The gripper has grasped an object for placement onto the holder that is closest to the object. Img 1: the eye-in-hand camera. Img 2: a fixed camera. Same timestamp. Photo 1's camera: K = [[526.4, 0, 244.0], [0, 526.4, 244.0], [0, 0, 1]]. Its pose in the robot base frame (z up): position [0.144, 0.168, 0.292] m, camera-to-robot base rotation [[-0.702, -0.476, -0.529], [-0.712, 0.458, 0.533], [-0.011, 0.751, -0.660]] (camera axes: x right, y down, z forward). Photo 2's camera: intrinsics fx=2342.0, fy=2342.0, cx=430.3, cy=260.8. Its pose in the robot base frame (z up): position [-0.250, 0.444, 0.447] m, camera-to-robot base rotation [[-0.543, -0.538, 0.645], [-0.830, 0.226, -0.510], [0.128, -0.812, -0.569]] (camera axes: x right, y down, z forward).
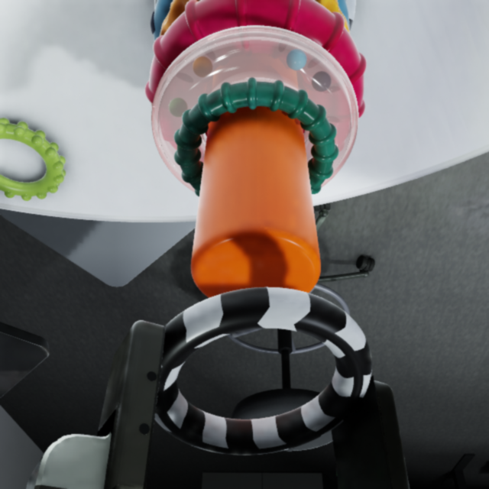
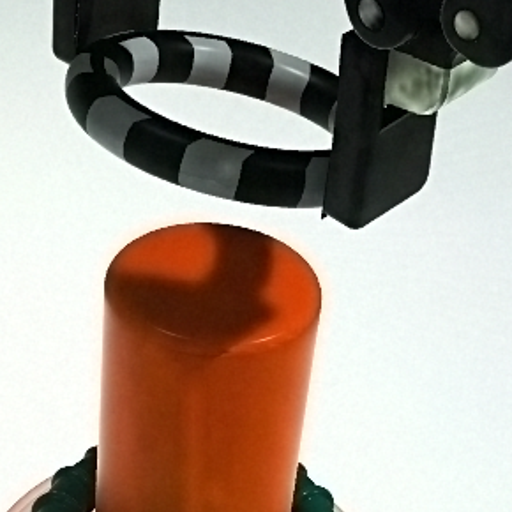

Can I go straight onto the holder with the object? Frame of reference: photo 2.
Not yet. Swing the object's tail end 9° left and 10° closer to the camera, pivoting on its leading end. Then slide it straight on.
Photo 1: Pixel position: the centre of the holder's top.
(255, 278)
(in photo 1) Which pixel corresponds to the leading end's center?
(254, 363)
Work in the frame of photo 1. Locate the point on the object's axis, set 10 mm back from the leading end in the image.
(259, 393)
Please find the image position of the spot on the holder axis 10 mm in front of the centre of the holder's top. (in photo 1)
(255, 305)
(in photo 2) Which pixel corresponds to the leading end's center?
(226, 141)
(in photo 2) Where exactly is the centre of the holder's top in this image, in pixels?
(214, 276)
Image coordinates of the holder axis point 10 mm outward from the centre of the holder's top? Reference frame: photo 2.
(218, 232)
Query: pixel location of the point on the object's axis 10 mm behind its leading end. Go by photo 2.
(239, 90)
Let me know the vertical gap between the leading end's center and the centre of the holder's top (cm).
2.94
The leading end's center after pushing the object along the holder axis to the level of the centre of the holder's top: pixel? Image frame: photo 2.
(213, 274)
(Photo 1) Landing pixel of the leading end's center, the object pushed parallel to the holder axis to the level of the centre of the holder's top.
(254, 277)
